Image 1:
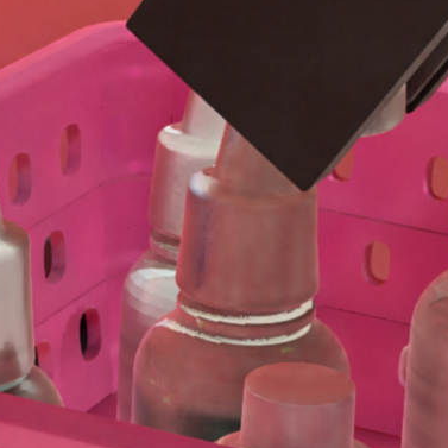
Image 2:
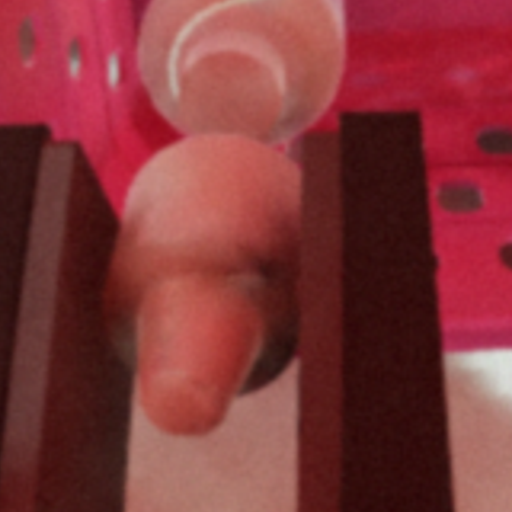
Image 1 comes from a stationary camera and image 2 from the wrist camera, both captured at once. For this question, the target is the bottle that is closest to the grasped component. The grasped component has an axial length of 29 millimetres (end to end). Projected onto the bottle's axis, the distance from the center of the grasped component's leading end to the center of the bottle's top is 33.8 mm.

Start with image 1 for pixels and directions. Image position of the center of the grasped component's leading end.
(321, 112)
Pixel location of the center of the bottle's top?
(300, 382)
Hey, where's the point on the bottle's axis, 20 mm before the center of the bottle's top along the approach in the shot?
(311, 229)
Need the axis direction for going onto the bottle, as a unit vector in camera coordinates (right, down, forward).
[-0.06, 0.94, 0.35]
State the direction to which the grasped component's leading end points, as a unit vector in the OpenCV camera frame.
[-0.07, 0.93, 0.37]
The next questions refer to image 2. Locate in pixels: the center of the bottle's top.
(228, 100)
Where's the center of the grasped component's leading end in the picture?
(223, 221)
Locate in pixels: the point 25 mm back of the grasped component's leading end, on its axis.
(189, 377)
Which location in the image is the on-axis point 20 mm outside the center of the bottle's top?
(211, 169)
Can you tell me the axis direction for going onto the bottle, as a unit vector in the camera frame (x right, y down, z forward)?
[0.06, -0.45, 0.89]
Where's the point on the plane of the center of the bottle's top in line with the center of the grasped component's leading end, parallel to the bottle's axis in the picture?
(249, 93)
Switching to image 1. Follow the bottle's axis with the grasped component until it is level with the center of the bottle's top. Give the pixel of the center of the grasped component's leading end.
(303, 373)
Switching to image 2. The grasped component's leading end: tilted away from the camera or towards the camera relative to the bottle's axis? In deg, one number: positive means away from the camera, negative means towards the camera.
-1
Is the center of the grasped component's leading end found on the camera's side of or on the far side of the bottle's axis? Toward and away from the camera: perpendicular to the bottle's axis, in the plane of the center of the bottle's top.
Camera's side
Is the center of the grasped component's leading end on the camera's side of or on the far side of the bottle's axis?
Camera's side
